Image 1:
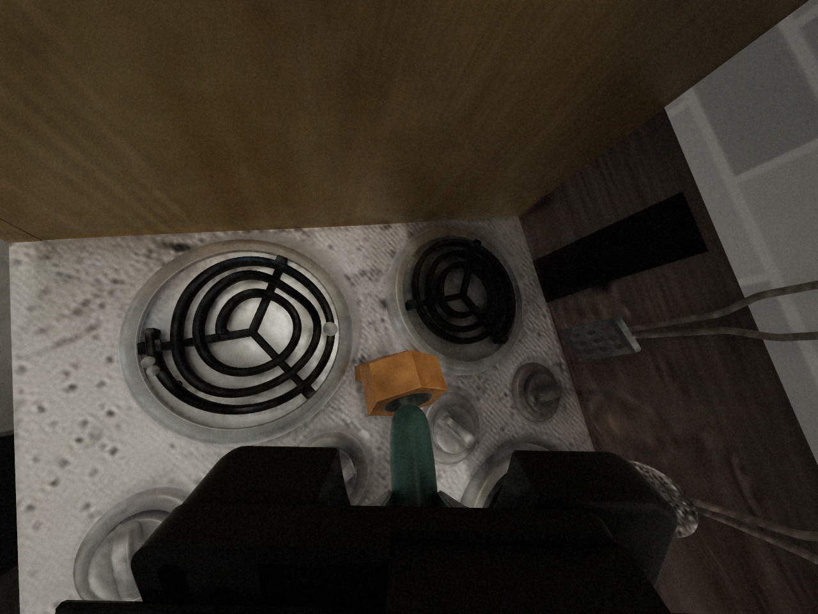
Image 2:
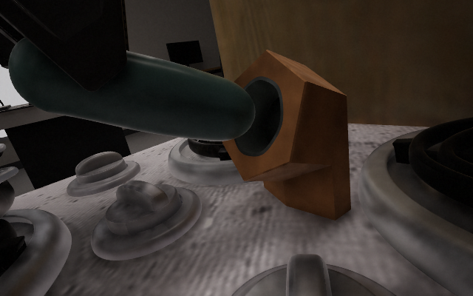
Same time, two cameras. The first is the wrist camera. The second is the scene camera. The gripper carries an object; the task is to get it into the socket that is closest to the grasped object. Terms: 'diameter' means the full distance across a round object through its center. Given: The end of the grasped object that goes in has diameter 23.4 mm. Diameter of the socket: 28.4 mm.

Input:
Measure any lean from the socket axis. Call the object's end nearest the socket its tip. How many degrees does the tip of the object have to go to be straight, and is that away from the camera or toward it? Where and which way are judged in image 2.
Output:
11°, away from the camera
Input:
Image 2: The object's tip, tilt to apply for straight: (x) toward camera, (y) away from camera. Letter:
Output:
y
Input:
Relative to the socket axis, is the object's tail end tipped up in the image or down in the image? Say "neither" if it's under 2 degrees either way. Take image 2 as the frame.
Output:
neither
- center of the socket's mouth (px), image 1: (407, 403)
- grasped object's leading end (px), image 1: (407, 404)
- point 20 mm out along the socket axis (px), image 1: (416, 437)
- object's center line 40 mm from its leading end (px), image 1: (414, 481)
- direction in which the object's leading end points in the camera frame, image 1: [-0.08, -0.77, 0.63]
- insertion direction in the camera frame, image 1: [-0.25, -0.80, 0.54]
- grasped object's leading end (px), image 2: (252, 117)
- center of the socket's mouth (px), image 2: (254, 117)
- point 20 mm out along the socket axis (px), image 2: (208, 108)
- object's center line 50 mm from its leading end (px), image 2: (107, 84)
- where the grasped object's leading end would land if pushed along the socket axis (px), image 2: (254, 117)
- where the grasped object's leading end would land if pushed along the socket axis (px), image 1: (407, 403)
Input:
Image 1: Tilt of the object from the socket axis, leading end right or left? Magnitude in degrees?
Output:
right, 10 degrees
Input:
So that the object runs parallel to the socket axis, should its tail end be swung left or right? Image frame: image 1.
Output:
right
